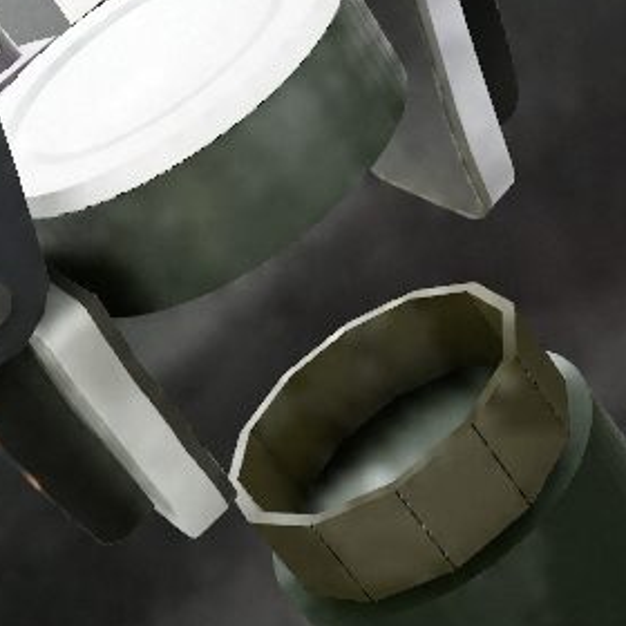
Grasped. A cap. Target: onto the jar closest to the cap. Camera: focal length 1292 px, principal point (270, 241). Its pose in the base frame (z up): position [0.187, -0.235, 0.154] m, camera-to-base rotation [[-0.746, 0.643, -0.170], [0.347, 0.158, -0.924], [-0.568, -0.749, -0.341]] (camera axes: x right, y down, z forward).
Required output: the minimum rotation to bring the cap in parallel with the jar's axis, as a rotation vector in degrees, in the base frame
[8, 0, 0]

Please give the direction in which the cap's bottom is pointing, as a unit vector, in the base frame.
[0.00, -0.14, -0.99]

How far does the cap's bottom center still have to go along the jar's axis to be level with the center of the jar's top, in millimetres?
28.8 mm

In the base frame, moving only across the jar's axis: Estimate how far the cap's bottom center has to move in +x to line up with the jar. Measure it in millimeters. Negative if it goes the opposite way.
2.5

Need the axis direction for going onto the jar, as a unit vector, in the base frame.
[0.00, 0.00, -1.00]

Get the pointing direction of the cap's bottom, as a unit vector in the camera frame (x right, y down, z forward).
[0.52, 0.72, 0.47]

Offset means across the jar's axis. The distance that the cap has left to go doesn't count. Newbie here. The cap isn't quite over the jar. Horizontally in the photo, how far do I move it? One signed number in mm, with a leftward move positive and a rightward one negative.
+2.5 mm

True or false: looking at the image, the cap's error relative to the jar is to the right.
True

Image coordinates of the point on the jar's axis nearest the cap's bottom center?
(206, 187)

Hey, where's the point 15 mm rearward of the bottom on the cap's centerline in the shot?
(140, 51)

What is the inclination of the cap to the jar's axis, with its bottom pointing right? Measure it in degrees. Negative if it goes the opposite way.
-1

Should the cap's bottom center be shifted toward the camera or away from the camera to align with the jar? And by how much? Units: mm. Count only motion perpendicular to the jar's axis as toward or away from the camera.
toward, 0.1 mm

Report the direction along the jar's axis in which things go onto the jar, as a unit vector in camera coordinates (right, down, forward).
[0.57, 0.75, 0.34]

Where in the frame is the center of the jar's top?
(366, 395)

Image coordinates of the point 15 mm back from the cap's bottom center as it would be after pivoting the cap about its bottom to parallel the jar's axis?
(134, 49)

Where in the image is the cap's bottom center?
(226, 171)

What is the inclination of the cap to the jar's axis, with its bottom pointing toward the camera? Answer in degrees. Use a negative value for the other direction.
-8

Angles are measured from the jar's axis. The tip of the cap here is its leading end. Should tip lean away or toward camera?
toward

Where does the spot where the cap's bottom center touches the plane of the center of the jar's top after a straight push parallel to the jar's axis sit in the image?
(384, 381)

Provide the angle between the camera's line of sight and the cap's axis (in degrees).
66 deg

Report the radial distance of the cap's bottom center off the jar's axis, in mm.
2.5 mm
